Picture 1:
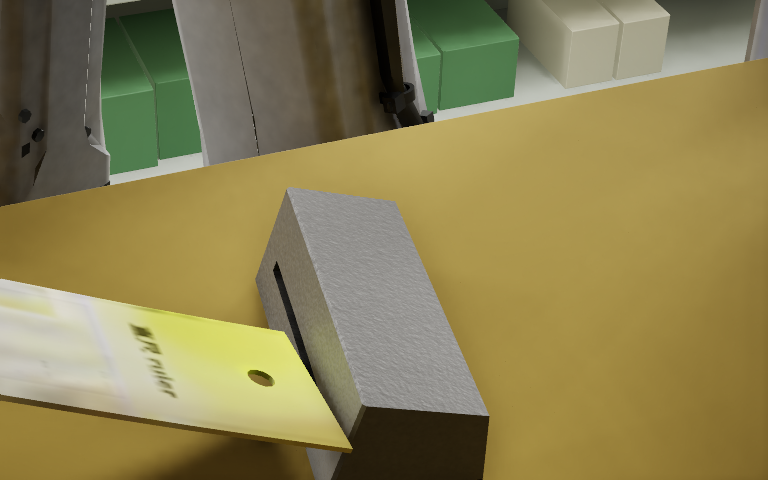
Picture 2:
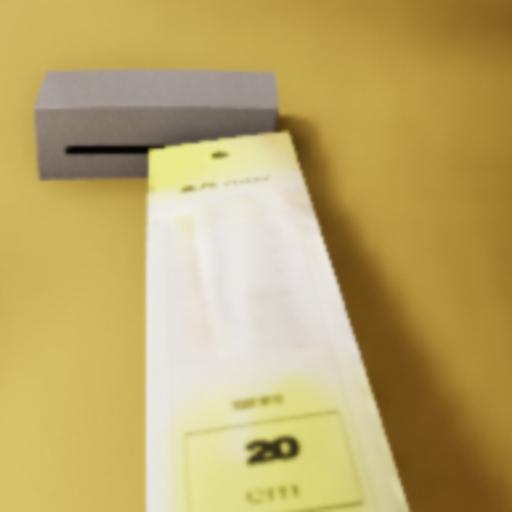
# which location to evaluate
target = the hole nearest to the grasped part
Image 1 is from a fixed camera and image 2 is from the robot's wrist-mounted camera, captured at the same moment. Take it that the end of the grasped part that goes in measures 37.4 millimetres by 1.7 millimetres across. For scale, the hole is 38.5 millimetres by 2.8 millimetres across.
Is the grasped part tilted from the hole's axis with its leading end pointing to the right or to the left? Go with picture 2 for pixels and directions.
Left

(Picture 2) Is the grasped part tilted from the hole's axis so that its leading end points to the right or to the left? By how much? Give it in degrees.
Left, 2°

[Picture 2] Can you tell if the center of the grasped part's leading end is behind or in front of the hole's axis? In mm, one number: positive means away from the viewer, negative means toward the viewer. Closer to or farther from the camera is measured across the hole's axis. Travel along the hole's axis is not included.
-5.1

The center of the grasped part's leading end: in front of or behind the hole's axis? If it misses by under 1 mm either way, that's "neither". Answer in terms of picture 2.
In front

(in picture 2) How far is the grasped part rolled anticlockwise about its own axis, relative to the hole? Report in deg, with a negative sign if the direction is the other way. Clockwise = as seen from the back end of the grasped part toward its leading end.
9

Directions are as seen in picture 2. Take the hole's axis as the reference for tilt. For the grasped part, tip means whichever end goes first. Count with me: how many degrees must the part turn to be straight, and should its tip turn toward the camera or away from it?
10 degrees, toward the camera.

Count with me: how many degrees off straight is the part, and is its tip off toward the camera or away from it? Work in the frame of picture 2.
10 degrees, away from the camera.
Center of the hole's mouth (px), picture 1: (294,326)
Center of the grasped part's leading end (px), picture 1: (315,389)
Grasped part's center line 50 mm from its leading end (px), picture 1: (49,338)
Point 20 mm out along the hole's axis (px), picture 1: (193,316)
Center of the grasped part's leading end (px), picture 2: (218,141)
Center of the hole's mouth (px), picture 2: (135,149)
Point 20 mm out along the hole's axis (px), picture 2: (129,186)
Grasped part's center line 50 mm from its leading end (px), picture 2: (229,212)
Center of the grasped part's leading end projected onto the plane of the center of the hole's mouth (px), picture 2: (218,138)
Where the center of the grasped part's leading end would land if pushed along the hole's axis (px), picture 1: (326,390)
